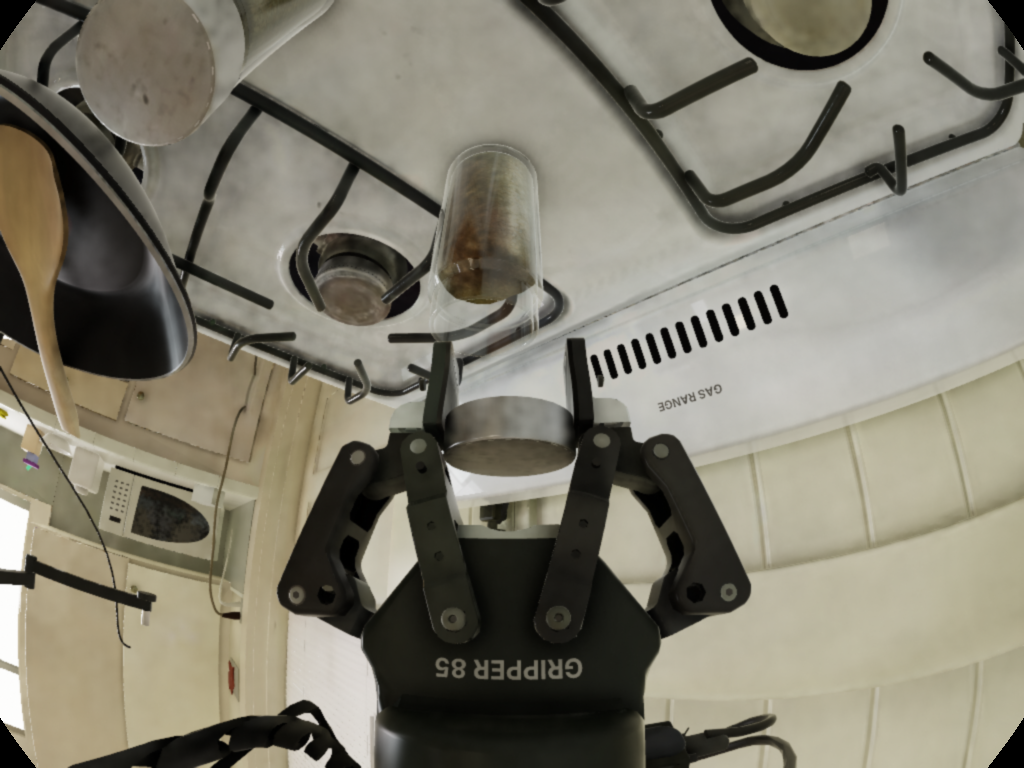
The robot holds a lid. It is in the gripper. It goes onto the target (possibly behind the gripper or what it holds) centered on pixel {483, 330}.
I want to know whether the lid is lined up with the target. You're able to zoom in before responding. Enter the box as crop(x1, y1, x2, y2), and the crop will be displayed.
crop(390, 220, 680, 510)
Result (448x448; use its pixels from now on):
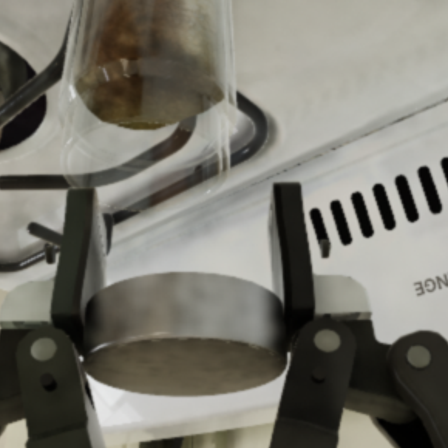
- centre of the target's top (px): x=144, y=170
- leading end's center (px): x=184, y=313
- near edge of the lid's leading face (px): x=189, y=269
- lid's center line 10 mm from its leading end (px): x=184, y=355
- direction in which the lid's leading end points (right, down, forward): [0.00, -0.89, 0.46]
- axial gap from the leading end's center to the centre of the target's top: 30 mm
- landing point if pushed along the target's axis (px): x=185, y=200
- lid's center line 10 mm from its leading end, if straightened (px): x=184, y=355

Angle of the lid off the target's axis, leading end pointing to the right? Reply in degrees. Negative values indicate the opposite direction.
-1

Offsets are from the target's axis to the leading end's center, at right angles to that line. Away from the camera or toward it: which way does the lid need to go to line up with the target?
toward

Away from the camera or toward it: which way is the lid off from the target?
away

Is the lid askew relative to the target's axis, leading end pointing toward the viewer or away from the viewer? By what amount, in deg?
away, 1°
